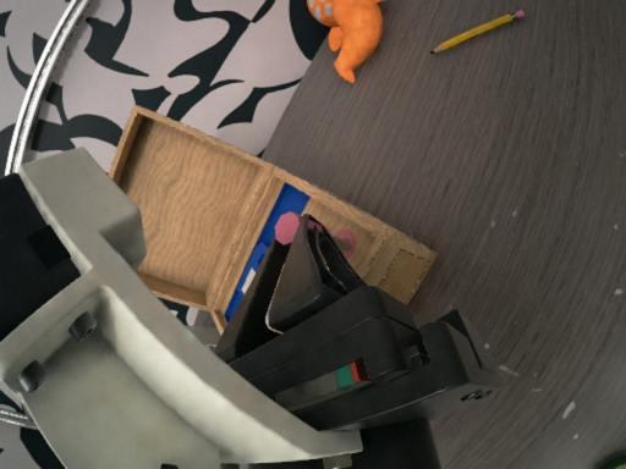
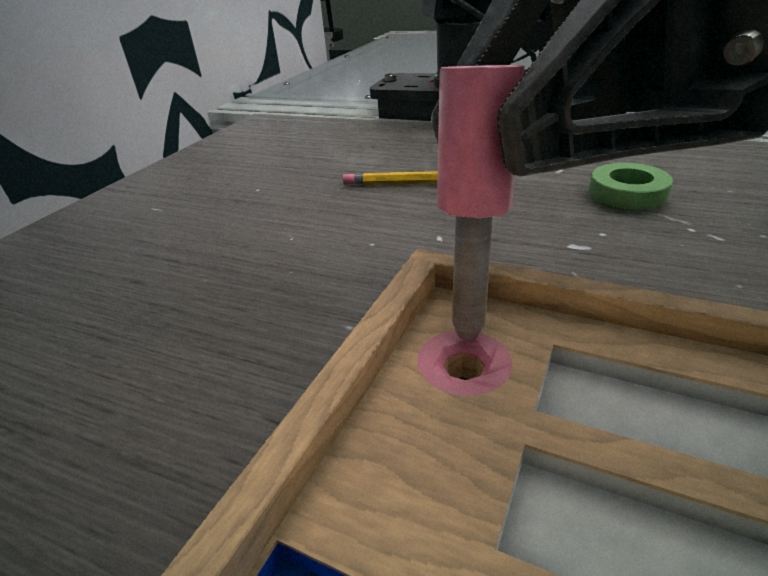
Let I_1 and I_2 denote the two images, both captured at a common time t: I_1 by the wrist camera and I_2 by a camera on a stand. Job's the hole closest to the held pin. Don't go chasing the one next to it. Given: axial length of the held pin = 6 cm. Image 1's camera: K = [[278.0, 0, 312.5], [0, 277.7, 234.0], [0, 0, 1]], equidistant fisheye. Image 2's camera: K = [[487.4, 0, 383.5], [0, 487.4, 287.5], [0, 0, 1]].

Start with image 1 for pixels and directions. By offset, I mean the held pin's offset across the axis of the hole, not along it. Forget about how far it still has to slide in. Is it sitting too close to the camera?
Yes
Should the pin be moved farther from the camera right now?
Yes
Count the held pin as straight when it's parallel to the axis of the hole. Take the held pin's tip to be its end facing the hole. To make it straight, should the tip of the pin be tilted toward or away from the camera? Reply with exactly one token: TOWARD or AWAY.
TOWARD
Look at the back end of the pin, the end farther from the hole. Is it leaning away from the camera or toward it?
Toward it
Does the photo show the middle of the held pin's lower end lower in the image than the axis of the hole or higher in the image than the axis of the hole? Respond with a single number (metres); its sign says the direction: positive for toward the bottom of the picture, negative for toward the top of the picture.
0.000
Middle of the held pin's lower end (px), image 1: (348, 247)
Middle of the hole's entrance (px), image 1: (342, 245)
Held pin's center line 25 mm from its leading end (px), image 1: (327, 240)
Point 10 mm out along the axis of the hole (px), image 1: (332, 241)
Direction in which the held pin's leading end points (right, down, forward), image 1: [0.58, 0.19, 0.79]
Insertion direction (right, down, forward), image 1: [0.71, 0.23, 0.67]
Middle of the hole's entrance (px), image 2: (464, 360)
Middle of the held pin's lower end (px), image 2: (467, 335)
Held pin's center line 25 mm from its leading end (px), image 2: (472, 238)
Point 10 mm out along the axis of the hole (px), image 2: (465, 327)
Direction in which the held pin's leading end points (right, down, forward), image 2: [0.03, 0.91, 0.42]
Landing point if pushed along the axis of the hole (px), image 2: (467, 341)
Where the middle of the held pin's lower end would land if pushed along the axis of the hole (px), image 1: (350, 248)
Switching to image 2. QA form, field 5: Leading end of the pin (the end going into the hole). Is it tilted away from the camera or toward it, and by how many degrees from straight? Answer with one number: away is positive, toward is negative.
-10°
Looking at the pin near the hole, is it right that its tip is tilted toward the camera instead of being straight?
Yes
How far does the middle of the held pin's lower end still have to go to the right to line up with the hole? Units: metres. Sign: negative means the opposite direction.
-0.001
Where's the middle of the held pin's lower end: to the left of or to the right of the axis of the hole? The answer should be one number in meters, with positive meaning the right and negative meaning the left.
0.001
